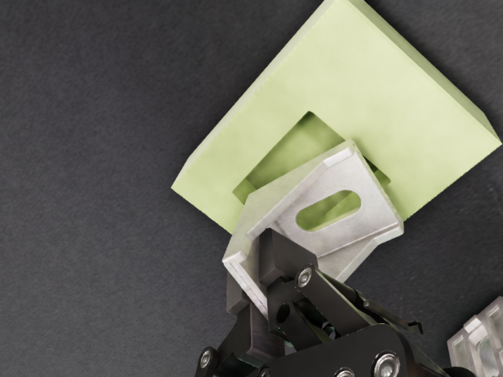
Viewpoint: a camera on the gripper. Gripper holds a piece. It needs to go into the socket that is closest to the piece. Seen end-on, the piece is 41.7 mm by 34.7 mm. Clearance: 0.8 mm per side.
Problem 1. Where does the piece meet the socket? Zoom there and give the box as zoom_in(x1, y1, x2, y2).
zoom_in(190, 40, 470, 320)
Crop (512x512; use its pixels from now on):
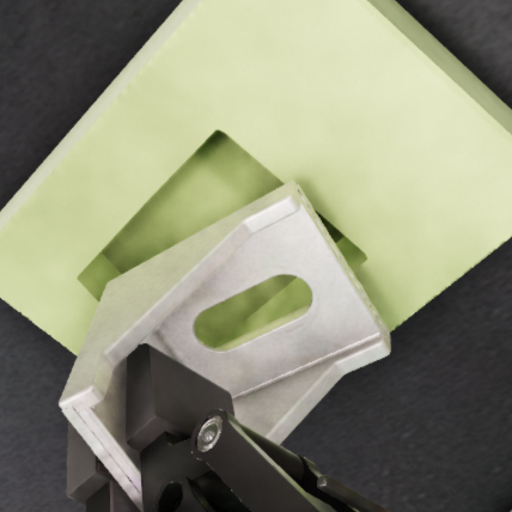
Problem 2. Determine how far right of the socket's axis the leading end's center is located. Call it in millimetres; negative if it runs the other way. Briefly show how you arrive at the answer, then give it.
Leading end at x=243, y=301, socket at x=212, y=271
Gap along the axis ≈ 3.4 mm
Pushed straight in, it lands at x=244, y=292
Its miss has a component of 33.6 px right
Scale that way ≈ 5.43 px/mm
Offset = 33.6 / 5.43 = 6.2 mm
So: 6.2
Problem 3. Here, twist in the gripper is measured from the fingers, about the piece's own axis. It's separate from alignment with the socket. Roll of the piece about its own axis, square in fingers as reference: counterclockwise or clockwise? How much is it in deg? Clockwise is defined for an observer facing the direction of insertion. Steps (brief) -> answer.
Across its leading end, its midline runs from x=162, y=341 to x=332, y=258
Square in the fingers, that would run from x=179, y=359 to x=314, y=238
So it's rolled about 16° clockwise
So: clockwise, 16°
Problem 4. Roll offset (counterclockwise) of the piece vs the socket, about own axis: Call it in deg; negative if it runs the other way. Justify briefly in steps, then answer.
Across its leading end, its midline runs from x=162, y=341 to x=332, y=258
Matched to the socket, that would run from x=179, y=359 to x=314, y=238
So it's rolled about 16° clockwise
So: -16
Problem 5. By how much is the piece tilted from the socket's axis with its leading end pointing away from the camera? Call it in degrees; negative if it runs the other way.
1
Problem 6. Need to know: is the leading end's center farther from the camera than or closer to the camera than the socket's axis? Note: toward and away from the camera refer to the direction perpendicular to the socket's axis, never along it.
farther
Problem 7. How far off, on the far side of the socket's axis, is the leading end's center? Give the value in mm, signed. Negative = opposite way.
3.8
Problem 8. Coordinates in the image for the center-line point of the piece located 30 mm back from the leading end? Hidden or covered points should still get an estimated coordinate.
x=233, y=396
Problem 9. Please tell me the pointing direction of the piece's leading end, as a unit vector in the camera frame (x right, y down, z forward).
[0.17, -0.47, 0.87]
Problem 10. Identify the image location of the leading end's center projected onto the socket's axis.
x=211, y=280
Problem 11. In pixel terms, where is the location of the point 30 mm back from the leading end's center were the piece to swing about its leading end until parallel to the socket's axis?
x=235, y=400
